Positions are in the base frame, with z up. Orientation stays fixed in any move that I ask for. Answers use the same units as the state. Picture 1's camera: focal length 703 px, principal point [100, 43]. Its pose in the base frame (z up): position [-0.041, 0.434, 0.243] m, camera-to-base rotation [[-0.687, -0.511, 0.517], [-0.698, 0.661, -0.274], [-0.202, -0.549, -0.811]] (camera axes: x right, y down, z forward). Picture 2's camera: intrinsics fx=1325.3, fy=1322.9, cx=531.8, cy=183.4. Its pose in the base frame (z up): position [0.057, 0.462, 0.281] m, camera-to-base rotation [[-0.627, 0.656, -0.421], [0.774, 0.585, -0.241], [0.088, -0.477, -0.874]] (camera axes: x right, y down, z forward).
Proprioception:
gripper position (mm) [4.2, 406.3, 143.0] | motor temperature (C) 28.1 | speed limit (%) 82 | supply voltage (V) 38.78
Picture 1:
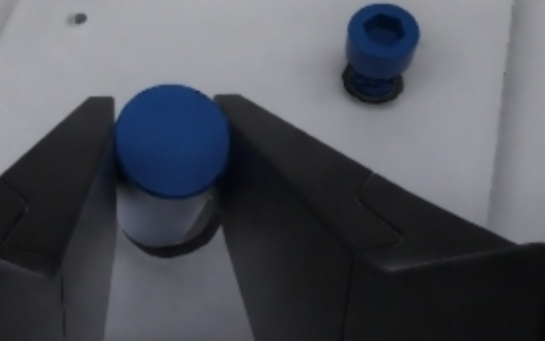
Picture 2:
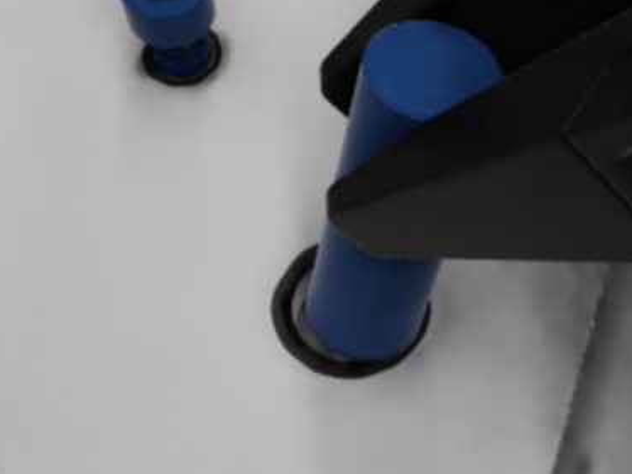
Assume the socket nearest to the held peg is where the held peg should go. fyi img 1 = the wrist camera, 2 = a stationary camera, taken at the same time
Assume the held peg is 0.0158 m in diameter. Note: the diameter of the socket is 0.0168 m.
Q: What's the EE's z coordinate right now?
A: 143.0 mm
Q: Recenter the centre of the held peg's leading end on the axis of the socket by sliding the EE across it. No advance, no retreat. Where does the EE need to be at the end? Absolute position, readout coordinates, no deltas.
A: [3.3, 403.5, 143.0]
